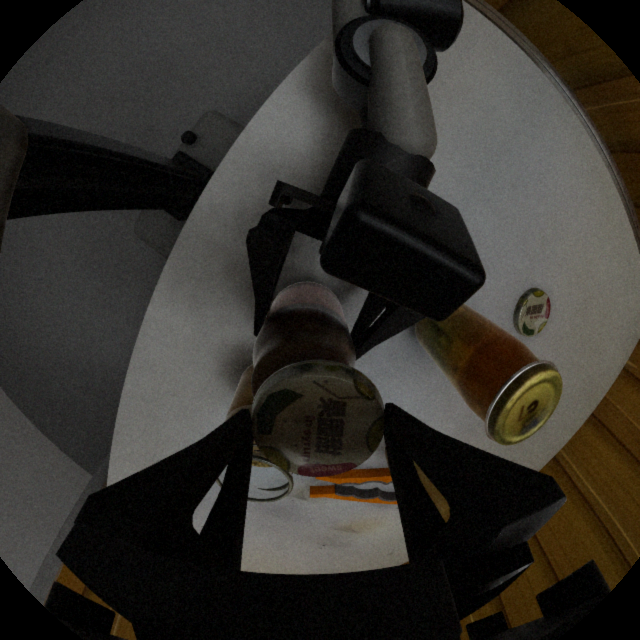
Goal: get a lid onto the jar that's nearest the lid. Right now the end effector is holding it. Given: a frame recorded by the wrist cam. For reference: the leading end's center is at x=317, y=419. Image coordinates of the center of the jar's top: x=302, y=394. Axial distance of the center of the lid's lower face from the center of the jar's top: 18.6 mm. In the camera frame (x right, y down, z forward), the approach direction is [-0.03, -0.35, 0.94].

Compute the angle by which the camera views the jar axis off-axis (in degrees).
36°

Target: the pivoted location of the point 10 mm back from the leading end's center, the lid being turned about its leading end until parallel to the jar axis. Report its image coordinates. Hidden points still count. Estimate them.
x=318, y=435

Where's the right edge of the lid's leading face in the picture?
x=383, y=418

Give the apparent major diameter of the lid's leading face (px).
132 px

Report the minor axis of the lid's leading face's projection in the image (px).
107 px

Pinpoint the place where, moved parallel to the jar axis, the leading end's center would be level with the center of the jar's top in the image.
x=317, y=395

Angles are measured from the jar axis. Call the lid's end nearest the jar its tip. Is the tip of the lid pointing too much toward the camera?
No

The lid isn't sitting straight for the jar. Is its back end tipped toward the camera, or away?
Toward

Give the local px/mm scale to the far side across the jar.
1.6
